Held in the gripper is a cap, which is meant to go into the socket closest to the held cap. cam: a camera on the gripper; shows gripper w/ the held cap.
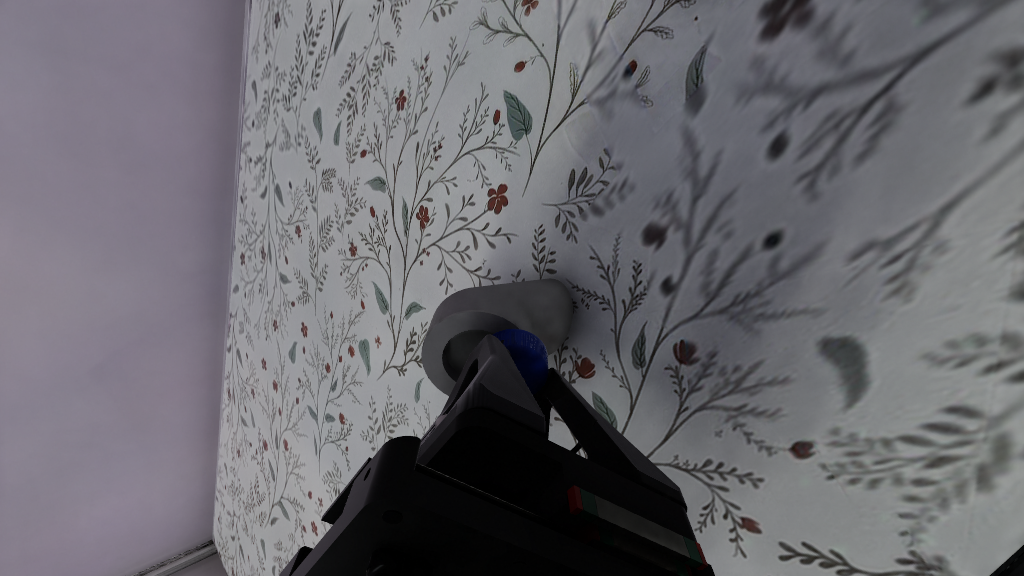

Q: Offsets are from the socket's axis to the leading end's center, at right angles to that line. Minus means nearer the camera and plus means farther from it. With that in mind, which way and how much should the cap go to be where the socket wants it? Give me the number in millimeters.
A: +4.7 mm
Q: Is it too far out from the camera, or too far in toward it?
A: Too far in toward the camera, 4.7 mm.
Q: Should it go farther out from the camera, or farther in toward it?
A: Farther out from the camera, 4.7 mm.
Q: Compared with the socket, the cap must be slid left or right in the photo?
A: Left
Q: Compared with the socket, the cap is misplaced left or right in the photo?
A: Right
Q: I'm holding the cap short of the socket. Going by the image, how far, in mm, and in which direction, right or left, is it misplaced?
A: 15.7 mm, right
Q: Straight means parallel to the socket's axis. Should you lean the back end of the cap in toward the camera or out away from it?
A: toward
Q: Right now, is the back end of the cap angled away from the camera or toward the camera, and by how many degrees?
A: Away from the camera, 4 degrees
